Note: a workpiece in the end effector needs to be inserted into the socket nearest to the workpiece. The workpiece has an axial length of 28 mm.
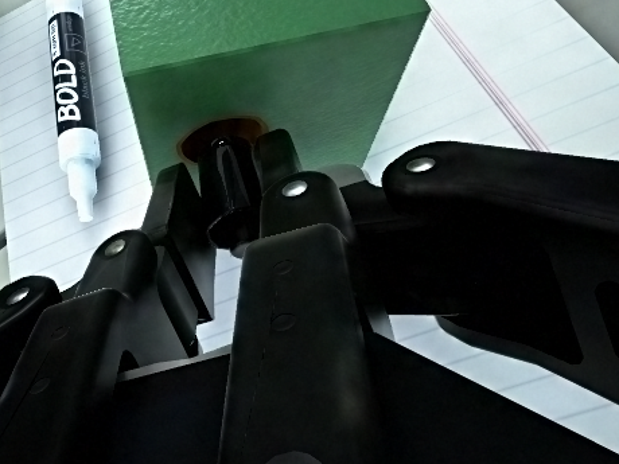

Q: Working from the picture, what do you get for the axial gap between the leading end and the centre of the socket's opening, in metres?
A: 0.0021
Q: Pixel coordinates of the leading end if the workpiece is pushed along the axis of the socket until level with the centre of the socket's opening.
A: (223, 147)
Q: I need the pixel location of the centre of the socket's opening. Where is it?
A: (222, 142)
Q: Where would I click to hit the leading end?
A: (225, 154)
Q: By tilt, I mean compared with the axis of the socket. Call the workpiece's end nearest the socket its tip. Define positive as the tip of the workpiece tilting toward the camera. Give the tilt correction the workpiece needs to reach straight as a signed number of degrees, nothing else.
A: 10
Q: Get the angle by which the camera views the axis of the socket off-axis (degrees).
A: 61
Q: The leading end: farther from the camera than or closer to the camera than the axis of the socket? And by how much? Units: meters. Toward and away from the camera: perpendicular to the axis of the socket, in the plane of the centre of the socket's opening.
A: 0.0027 m farther
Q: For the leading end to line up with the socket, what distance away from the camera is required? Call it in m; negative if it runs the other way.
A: -0.0027
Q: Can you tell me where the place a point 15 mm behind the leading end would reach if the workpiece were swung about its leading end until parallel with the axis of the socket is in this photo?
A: (240, 206)
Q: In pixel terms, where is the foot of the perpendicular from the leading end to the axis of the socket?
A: (224, 149)
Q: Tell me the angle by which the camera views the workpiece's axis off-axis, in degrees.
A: 52
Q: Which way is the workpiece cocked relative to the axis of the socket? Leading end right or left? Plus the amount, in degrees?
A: 1° right
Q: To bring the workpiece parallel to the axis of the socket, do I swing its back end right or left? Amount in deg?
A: 1° right
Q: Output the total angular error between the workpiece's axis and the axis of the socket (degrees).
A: 11
